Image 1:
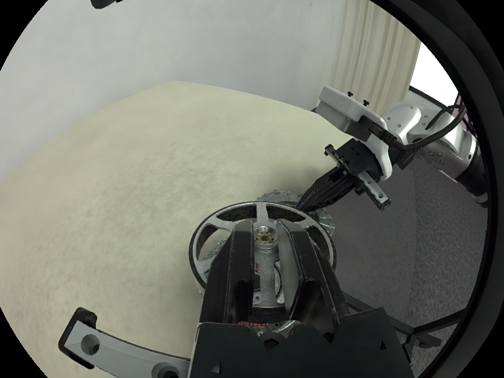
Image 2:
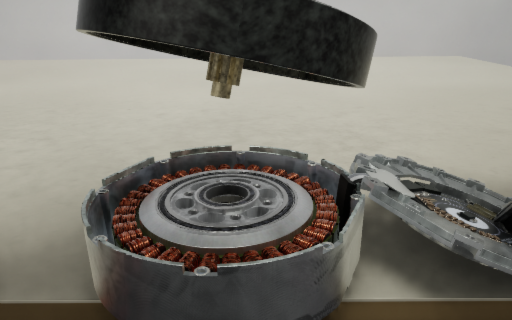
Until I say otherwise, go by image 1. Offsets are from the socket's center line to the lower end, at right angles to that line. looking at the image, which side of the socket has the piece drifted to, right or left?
right
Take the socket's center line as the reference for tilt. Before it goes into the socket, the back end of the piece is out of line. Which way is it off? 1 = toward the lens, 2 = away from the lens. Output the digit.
2
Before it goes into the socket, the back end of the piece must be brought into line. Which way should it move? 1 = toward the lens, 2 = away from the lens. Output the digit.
1
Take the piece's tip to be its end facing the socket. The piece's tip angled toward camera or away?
toward
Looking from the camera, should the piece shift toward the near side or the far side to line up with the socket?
Far side
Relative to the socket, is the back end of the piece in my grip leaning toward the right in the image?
No
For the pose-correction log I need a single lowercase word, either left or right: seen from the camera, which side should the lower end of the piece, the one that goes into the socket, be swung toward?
left
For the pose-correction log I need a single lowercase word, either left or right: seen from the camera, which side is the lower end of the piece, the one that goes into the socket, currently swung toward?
right
